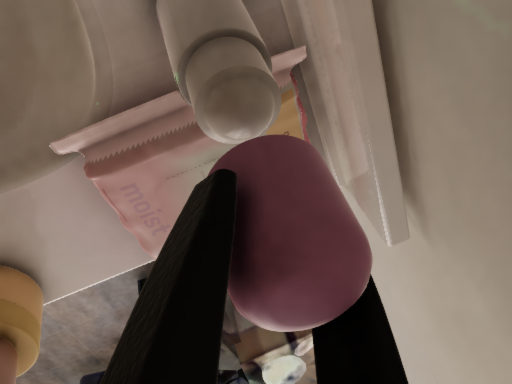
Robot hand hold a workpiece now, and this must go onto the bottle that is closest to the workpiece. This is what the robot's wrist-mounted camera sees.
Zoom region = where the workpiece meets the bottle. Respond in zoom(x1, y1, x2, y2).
zoom(160, 80, 390, 310)
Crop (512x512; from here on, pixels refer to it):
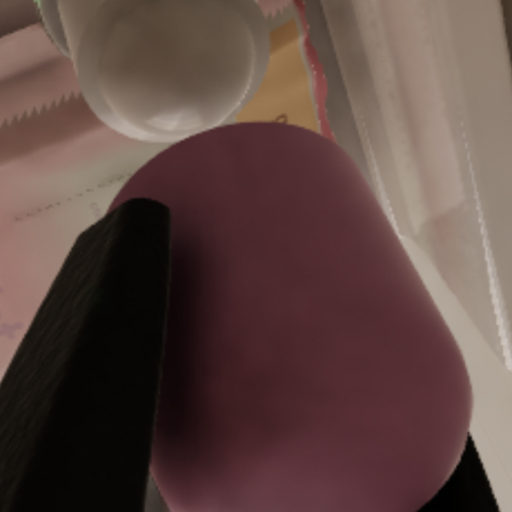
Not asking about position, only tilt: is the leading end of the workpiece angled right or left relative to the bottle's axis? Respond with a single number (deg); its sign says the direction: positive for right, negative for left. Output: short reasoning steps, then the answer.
Leading end at [235, 240]
30 mm back along its center line: [303, 407]
If it were straight, that would be at [302, 409]
The difference has a component of 1.7 px right
At about 9.06 px/mm, that's 1.7 / 9.06 = 0.2 mm
Its tail end leans asin(0.2 / 30) = 0° that way
So: 0
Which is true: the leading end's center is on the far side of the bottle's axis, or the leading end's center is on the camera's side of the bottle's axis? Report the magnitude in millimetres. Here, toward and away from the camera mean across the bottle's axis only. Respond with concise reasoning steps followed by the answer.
Leading end at [235, 240], bottle at [191, 98]
Gap along the axis ≈ 28.7 mm
Pushed straight on, it lands at [188, 119]
Its miss has a component of 18.0 px away from the camera
Scale that way ≈ 5.59 px/mm
Offset = 18.0 / 5.59 = 3.2 mm
So: 3.2 mm to the far side
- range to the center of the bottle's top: 17.0 cm
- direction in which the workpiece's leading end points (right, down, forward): [-0.24, -0.62, 0.75]
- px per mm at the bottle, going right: 6.8
